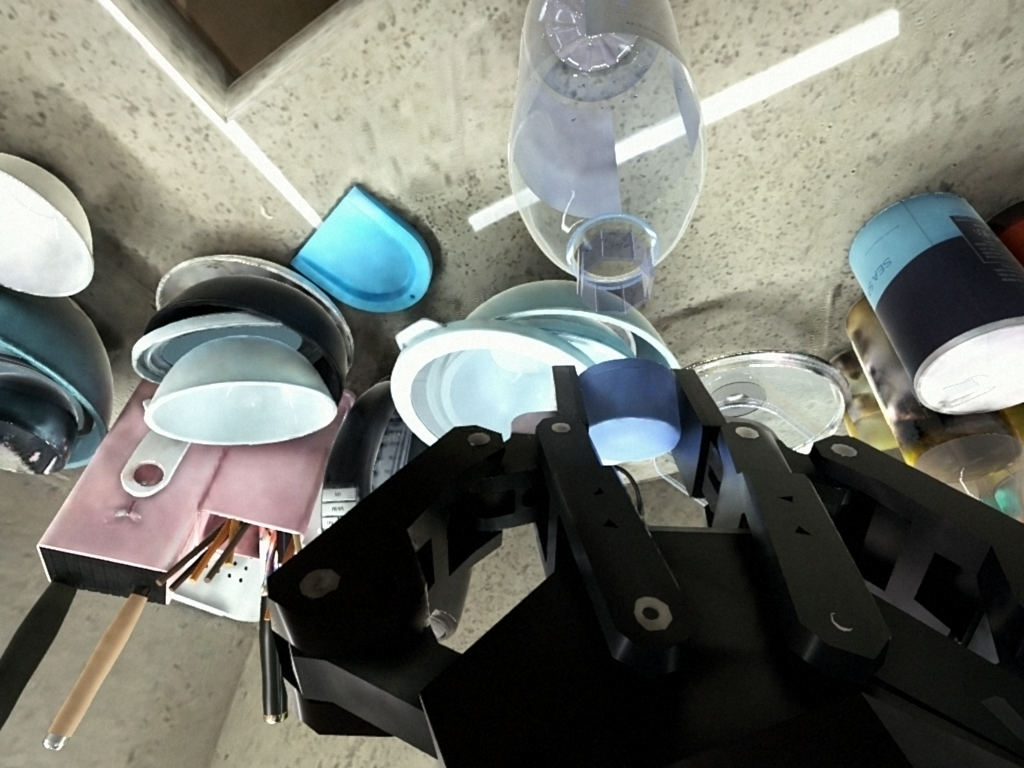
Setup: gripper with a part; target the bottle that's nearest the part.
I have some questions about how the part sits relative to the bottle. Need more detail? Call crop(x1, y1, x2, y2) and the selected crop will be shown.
crop(460, 180, 760, 480)
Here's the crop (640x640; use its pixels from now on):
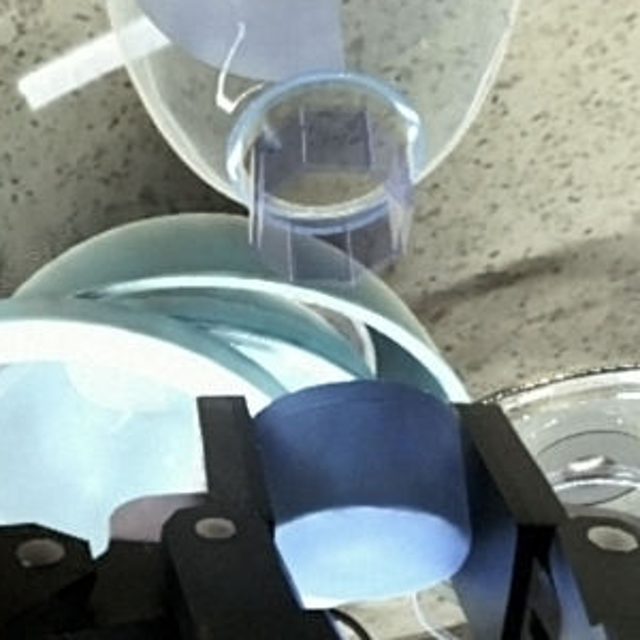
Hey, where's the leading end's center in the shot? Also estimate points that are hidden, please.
(348, 439)
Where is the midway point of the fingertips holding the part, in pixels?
(338, 460)
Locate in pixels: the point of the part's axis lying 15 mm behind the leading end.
(355, 534)
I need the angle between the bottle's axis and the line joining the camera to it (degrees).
40°
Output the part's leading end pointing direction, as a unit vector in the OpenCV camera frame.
[0.04, -0.85, 0.53]
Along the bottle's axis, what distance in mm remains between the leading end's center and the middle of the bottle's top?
29.4 mm
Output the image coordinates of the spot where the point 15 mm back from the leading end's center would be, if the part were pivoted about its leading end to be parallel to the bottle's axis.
(355, 525)
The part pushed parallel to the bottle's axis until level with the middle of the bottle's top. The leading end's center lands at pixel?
(336, 295)
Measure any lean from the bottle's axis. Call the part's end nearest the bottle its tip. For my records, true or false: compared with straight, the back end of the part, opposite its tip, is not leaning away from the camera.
False
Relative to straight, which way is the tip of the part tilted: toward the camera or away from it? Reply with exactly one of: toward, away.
toward
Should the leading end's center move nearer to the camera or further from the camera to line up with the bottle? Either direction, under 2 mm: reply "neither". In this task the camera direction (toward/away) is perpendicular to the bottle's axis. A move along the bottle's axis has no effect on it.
Nearer
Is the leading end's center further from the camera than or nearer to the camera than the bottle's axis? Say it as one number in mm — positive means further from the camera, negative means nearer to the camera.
13.4
